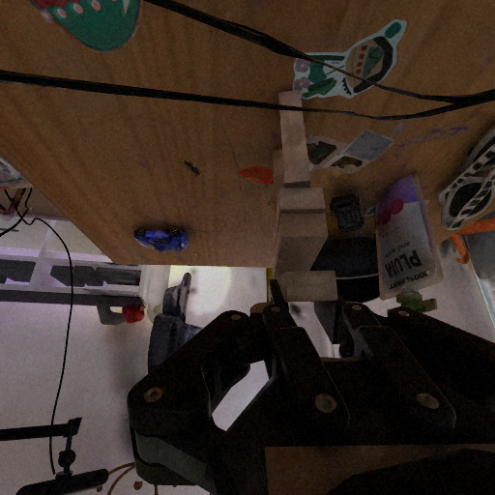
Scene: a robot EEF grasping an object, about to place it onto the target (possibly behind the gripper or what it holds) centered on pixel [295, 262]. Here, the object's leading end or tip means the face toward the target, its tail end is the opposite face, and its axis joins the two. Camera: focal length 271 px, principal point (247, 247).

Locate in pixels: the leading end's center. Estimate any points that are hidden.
(296, 277)
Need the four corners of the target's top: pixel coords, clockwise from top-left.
(281, 236), (329, 236), (304, 280), (272, 280)
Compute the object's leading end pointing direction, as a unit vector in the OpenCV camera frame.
[-0.03, -0.98, 0.20]
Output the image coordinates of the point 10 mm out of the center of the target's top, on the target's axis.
(296, 277)
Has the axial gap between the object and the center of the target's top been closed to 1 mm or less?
no
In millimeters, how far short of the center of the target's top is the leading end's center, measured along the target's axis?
12.2 mm
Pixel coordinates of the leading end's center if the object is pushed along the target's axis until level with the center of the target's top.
(294, 259)
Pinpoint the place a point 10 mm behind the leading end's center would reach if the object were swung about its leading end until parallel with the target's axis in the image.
(297, 293)
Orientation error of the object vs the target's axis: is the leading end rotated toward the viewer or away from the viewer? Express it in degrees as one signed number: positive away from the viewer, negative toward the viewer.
-13.7
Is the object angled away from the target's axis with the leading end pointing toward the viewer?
yes
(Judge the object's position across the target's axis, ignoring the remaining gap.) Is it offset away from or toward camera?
Toward
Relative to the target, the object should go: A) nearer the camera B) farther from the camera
B
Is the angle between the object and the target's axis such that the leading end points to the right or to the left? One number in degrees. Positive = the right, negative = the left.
0.6
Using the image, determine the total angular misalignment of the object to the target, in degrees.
13.7°
